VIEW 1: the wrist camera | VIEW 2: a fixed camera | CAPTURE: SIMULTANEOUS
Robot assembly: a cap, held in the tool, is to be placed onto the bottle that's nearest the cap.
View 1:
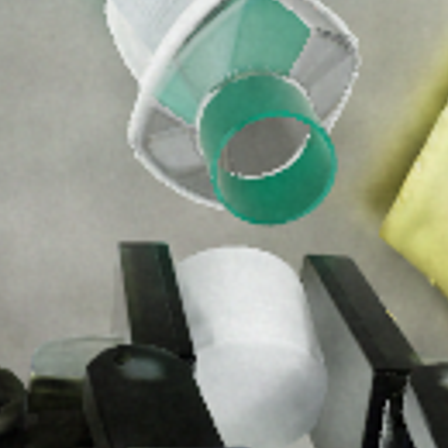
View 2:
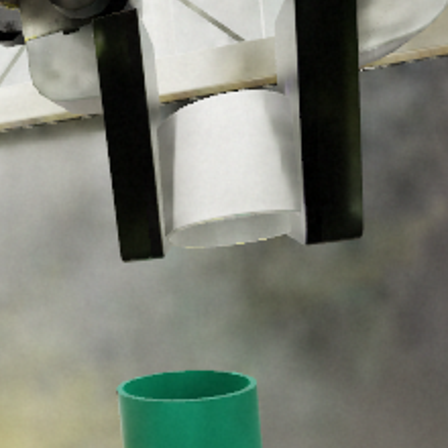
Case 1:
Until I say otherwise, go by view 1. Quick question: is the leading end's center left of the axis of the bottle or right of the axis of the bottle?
left
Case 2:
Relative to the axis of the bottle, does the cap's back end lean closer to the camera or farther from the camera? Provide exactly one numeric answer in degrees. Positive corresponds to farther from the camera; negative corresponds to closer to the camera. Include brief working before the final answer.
If it were straight, the cap would be seen about 33° from end-on
It's seen about 42° from end-on
Its back end leans 42 - 33 = 9° farther from the camera, so its leading end points closer to the camera
Answer: 9
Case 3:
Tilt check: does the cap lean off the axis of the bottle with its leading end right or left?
right
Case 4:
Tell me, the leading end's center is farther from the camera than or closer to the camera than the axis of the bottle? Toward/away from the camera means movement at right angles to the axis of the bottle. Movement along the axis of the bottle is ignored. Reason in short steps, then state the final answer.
View 1: leading end at (226,307), bottle at (273,169)
View 2: leading end at (234,231), bottle at (184,383)
Let g be the gap along the axis, d the offset away from view 1's camera, and s the offset to the right in view 1
s ≈ -13.6 mm
In view 1 it looks 15.9 mm out along the axis: 0.46 g + 0.89 d + 0.07 s = 15.9
In view 2 it looks 24.2 mm out along the axis: 0.97 g + 0.21 d - 0.08 s = 24.2
Solving: g = 22.2 mm, d = 7.5 mm
Answer: farther
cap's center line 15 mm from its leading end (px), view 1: (241,382)
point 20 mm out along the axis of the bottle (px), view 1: (299,229)
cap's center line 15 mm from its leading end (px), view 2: (224,144)
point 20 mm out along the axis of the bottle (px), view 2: (171,250)
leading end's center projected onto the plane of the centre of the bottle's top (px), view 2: (246,364)
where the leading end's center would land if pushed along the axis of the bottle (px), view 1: (206,235)
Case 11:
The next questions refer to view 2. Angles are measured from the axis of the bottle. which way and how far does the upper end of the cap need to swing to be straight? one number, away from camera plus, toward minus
-10°
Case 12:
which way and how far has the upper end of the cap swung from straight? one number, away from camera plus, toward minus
+10°
